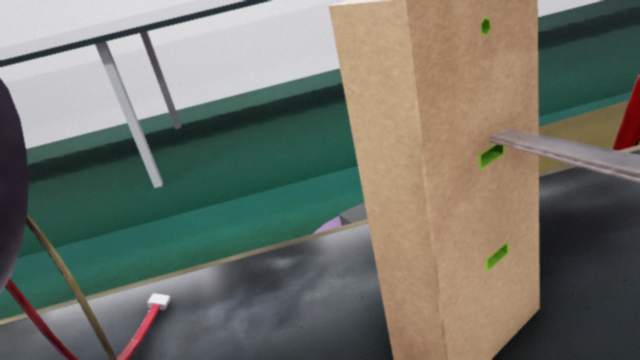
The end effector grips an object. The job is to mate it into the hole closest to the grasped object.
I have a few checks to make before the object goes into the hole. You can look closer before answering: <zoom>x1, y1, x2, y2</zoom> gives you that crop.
<zoom>430, 30, 640, 240</zoom>
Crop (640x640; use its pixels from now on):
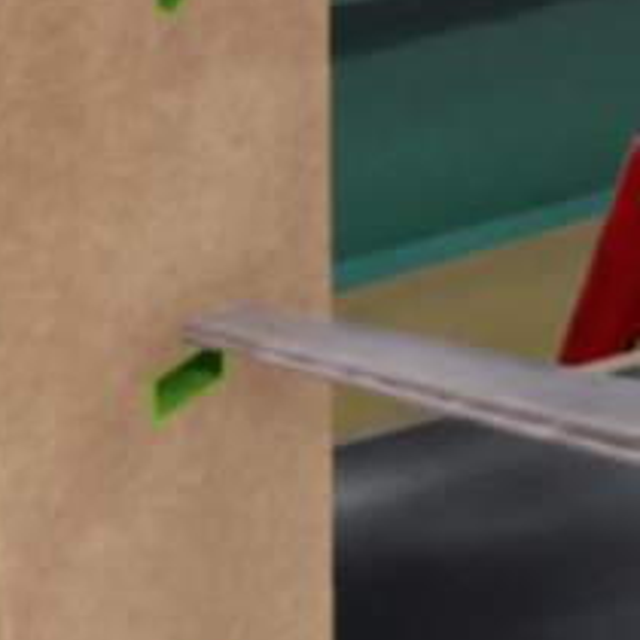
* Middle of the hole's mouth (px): (189, 378)
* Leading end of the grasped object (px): (217, 321)
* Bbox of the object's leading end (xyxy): [179, 300, 253, 343]
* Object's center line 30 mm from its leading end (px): (576, 408)
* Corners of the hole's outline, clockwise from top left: (155, 381), (221, 337), (222, 375), (157, 420)
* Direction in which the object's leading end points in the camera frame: [-0.47, -0.27, 0.84]
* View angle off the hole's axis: 60°
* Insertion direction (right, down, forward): [-0.62, -0.22, 0.75]
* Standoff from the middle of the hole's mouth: 4.3 mm
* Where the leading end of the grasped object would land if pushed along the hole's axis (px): (171, 314)
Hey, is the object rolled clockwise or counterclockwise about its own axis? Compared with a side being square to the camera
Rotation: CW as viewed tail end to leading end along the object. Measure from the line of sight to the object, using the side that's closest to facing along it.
Counterclockwise
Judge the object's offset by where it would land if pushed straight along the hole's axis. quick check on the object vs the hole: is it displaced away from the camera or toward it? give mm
toward the camera, 5.2 mm
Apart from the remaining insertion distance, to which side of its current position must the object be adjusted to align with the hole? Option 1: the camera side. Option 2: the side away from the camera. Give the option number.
2
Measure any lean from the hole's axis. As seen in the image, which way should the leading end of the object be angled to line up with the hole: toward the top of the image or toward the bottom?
bottom
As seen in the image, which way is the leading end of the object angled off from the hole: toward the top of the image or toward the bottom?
top
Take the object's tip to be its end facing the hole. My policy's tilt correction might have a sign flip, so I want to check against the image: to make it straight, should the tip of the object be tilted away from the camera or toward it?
The tip should be tilted toward the camera.
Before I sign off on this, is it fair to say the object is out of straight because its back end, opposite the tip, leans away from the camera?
No
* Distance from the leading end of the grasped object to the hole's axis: 7.4 mm
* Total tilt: 11°
